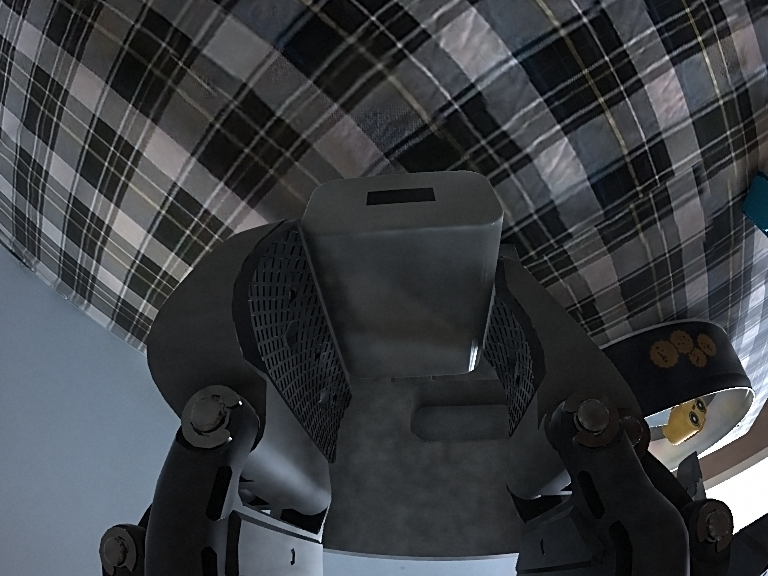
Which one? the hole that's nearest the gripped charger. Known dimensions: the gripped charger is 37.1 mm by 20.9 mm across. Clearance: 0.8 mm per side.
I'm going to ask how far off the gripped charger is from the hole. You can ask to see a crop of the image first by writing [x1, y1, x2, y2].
[250, 50, 630, 430]
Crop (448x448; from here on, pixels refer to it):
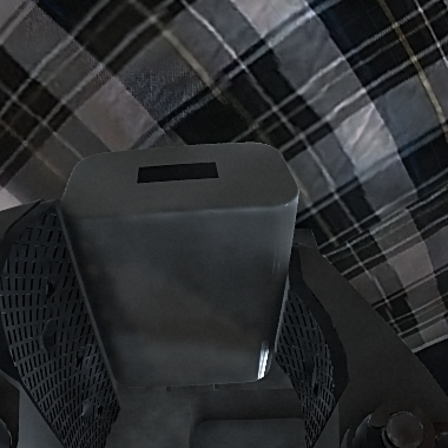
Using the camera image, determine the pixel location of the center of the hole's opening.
[259, 423]
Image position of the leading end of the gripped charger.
[192, 383]
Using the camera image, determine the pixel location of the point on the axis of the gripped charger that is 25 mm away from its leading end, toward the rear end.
[189, 325]
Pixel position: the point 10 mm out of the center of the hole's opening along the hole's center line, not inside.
[263, 405]
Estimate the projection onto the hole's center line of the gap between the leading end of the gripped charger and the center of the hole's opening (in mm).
8.2 mm
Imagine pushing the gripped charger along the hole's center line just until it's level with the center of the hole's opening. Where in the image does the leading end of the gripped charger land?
[194, 398]
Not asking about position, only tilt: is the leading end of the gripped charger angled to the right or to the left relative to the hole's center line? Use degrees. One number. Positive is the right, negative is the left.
-1.1
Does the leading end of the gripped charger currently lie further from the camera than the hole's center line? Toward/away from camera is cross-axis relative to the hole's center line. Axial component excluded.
yes
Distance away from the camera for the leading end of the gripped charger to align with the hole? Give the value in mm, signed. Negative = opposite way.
-7.5
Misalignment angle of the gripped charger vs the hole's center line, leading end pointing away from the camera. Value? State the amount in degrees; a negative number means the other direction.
2.1
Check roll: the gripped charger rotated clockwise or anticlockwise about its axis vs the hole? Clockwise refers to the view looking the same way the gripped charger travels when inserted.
anticlockwise
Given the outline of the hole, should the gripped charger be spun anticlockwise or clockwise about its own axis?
clockwise
